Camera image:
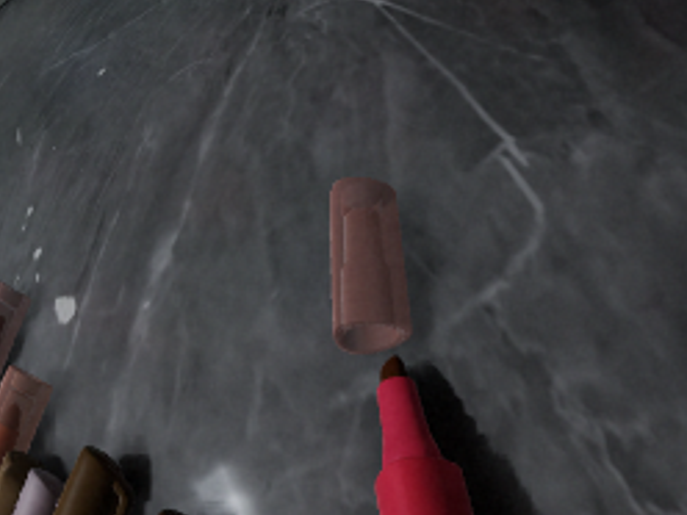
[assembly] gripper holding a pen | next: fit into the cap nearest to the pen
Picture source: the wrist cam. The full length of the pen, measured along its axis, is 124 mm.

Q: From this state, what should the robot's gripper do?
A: Swing the pen's tail end 5° left and 14° away from the camera, pivoting on its leading end. Shift the pen 3.9 mm left. Then guide it straight in.
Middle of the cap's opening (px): (370, 337)
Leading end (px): (391, 356)
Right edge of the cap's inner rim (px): (397, 335)
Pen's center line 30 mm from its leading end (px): (421, 494)
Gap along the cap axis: 4.2 mm
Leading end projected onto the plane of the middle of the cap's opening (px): (389, 337)
